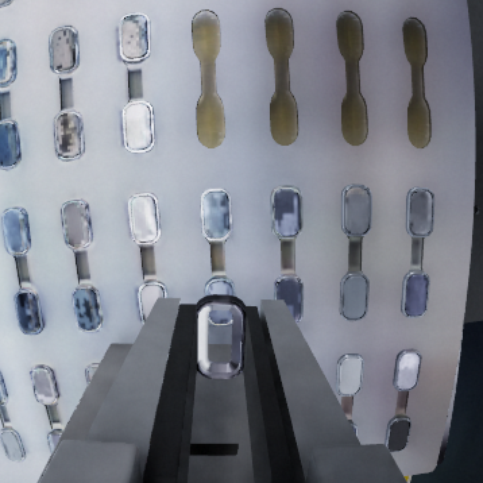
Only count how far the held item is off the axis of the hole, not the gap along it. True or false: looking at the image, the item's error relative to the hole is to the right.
True
